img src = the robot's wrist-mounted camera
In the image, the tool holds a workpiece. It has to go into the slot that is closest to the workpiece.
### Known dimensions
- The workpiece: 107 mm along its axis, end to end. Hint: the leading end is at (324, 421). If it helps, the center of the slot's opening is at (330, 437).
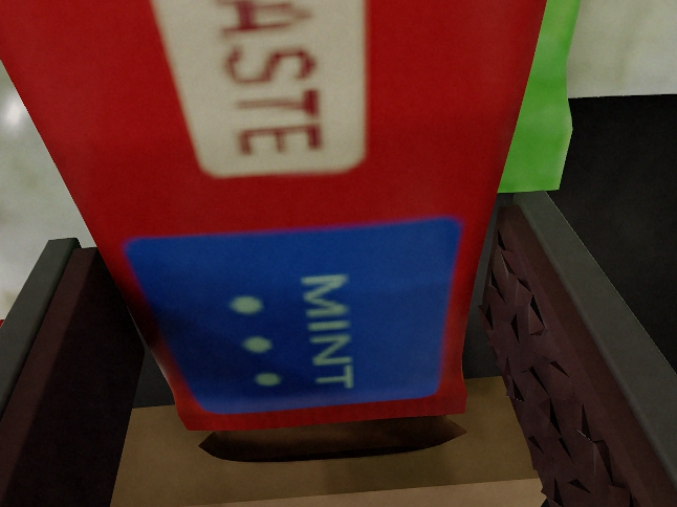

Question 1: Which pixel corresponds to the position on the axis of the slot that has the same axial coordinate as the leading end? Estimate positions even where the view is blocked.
(326, 410)

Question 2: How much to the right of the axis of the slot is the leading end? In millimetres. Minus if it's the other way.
-0.6

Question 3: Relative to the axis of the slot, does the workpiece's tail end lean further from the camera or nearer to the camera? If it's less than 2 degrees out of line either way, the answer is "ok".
ok

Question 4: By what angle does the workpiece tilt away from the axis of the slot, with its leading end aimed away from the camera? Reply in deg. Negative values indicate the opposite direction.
-1

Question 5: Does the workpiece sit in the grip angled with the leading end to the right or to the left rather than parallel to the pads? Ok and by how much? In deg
1 degree right

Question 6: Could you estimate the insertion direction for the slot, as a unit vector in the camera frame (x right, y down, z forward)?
[0.10, 0.62, 0.78]

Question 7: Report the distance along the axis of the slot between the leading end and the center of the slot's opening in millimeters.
11.5 mm

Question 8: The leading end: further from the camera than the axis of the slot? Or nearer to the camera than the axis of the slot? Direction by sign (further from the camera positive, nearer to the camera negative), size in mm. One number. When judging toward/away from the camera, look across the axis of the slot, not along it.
-2.0

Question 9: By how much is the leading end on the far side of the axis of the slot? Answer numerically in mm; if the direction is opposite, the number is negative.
-2.0

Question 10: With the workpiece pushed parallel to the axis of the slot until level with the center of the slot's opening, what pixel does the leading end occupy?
(328, 448)

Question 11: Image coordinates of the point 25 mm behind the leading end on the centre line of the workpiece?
(310, 342)

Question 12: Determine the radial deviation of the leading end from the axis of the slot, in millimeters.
2.1
